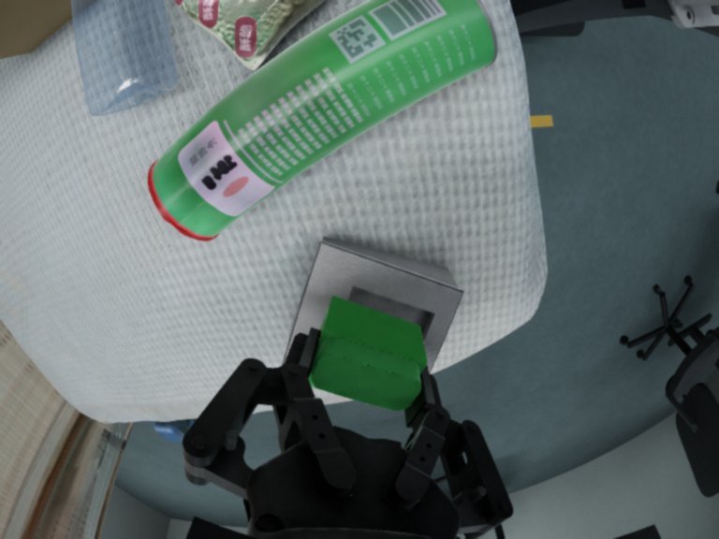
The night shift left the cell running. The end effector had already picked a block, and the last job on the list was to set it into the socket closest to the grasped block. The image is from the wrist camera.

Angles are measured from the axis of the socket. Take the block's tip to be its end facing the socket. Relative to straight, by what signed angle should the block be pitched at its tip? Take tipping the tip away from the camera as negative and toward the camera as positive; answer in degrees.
-16°
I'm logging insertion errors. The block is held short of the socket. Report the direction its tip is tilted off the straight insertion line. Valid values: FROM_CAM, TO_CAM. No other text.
TO_CAM
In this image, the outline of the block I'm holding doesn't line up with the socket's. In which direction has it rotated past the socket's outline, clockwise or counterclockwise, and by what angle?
Clockwise, 2°.
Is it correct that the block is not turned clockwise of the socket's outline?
No
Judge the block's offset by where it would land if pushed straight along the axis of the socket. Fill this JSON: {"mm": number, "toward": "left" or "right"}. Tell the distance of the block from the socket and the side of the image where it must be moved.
{"mm": 13, "toward": "right"}
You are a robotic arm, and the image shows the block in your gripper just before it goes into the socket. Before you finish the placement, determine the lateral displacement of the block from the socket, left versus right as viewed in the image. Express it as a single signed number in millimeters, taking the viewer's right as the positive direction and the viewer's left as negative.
-13 mm
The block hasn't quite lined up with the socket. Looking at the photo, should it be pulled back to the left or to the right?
It should be pulled back to the right.
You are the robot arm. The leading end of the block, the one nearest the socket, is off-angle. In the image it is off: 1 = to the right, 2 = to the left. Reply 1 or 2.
1
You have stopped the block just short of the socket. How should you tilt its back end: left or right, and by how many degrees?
Right, 2°
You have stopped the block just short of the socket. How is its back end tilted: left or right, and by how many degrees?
Left, 2°
